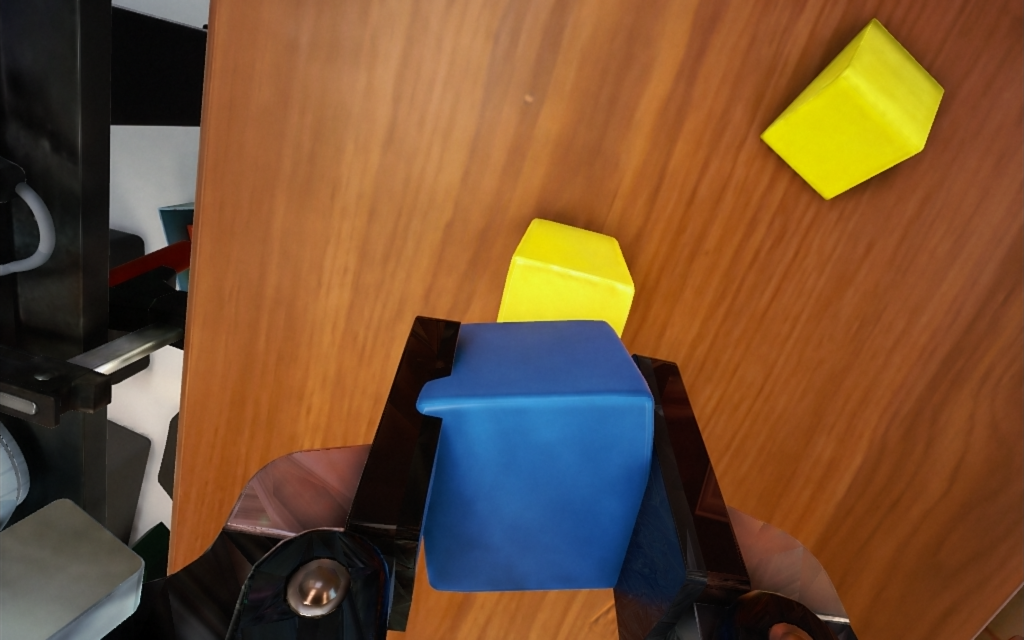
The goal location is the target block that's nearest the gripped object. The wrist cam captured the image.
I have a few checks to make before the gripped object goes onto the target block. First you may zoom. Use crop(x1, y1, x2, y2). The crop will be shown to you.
crop(270, 210, 700, 640)
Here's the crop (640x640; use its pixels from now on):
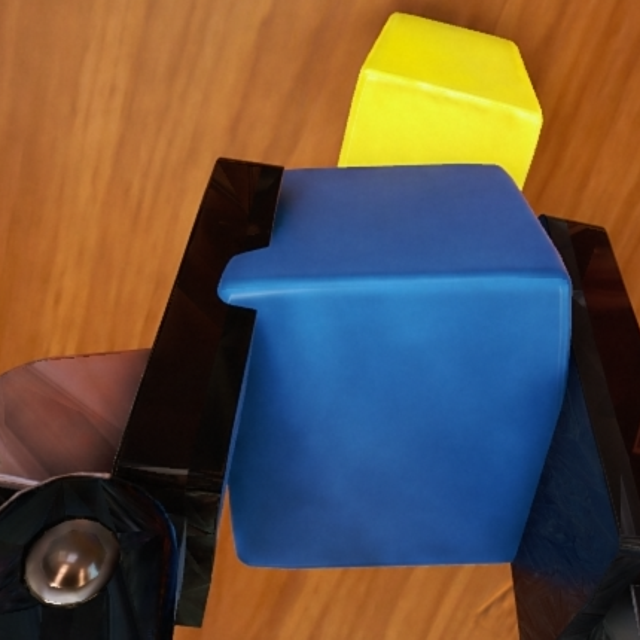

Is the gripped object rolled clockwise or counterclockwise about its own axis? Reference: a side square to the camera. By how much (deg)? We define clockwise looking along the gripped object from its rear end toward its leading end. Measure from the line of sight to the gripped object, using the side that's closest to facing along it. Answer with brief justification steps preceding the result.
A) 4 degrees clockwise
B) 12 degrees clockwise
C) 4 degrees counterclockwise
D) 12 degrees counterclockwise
Across its leading end, its midline runs from [260, 279] to [501, 274]
Square to the camera, that would run from [261, 286] to [501, 267]
So it's rolled about 4° clockwise
So: A

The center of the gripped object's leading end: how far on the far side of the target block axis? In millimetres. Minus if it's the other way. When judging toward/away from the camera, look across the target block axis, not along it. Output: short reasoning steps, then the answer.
Leading end at [381, 277], target block at [428, 178]
Gap along the axis ≈ 27.5 mm
Pushed straight on, it lands at [397, 195]
Its miss has a component of 21.0 px away from the camera
Scale that way ≈ 5.92 px/mm
Offset = 21.0 / 5.92 = 3.5 mm
So: 3.5

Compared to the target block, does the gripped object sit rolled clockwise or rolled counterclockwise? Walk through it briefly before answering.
Across its leading end, its midline runs from [260, 279] to [501, 274]
Matched to the target block, that would run from [262, 252] to [496, 300]
So it's rolled about 14° counterclockwise
So: Counterclockwise

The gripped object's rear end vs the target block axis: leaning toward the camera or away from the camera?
Toward

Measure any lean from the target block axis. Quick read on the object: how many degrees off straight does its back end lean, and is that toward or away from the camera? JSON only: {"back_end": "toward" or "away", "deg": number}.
{"back_end": "toward", "deg": 2}

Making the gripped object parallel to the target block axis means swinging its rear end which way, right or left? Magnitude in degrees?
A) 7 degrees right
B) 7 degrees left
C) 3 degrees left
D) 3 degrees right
B

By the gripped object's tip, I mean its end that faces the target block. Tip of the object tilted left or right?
Left

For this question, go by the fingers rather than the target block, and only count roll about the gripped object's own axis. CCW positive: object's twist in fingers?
+13°

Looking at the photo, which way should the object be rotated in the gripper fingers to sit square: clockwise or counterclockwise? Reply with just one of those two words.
clockwise

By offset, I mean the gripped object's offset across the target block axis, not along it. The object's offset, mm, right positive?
-4.5 mm

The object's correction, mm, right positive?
4.5 mm
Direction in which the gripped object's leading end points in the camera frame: [-0.01, -0.31, 0.95]
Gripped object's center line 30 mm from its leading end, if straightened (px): [348, 437]
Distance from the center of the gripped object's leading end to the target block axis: 5.7 mm
